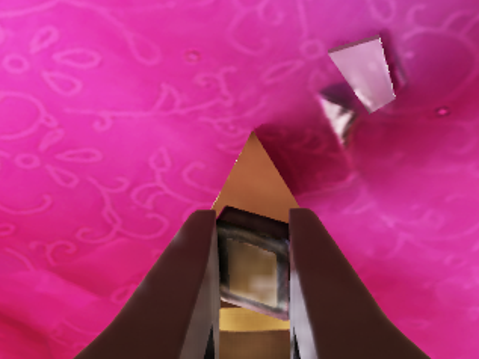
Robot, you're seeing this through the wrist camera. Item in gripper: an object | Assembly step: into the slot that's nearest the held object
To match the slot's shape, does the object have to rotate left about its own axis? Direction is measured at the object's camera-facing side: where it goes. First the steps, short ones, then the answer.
Across its leading end, its midline runs from (222, 292) to (294, 316)
Matched to the slot, that would run from (219, 305) to (296, 302)
So it's rolled about 25° left
Answer: no

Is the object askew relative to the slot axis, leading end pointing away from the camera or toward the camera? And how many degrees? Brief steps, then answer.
If it were straight, the object would be seen about 38° from end-on
It's seen about 40° from end-on
Its rear end leans 40 - 38 = 2° away from the camera, so its leading end points toward the camera
Answer: toward, 2°

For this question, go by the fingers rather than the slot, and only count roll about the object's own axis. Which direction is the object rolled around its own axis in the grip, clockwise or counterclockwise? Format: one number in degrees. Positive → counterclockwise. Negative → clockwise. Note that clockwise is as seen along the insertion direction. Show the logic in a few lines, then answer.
Across its leading end, its midline runs from (222, 292) to (294, 316)
Square in the fingers, that would run from (219, 305) to (296, 303)
So it's rolled about 23° clockwise
Answer: -23

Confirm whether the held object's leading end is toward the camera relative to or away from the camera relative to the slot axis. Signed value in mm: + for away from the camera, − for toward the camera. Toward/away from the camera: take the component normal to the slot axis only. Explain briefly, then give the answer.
Leading end at (257, 304), slot at (259, 318)
Gap along the axis ≈ 2.2 mm
Pushed straight in, it lands at (258, 314)
Its miss has a component of 4.2 px away from the camera
Scale that way ≈ 5.97 px/mm
Offset = 4.2 / 5.97 = 0.7 mm
Answer: 0.7
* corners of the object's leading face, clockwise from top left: (227, 285), (297, 308), (290, 324), (218, 300)
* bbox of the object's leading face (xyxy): [218, 285, 297, 324]
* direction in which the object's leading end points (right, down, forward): [0.01, 0.84, 0.55]
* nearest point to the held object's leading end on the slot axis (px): (259, 308)
